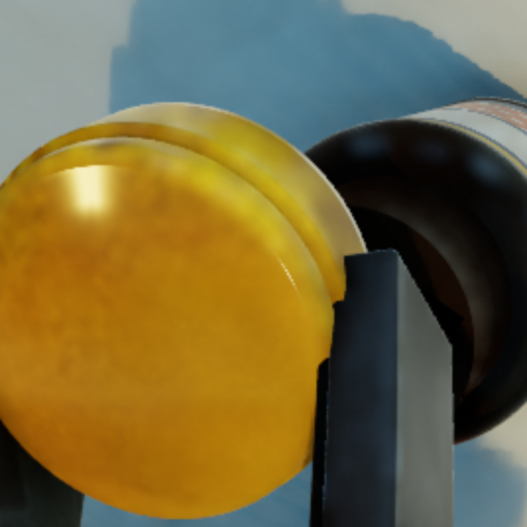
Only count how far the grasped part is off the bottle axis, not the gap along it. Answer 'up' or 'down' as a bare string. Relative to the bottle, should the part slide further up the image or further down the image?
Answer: down
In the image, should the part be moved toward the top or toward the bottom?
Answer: Bottom
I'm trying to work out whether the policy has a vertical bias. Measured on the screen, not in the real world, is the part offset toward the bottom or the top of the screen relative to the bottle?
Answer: Top
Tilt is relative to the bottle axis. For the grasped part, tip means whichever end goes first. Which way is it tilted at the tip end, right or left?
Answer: left
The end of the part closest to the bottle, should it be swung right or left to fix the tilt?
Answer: It should be swung right.
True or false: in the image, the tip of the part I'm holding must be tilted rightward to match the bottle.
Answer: True
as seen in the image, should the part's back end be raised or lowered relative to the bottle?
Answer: it should be raised.
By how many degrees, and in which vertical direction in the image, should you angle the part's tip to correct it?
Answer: 10° down
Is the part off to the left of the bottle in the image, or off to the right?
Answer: It's off to the left.
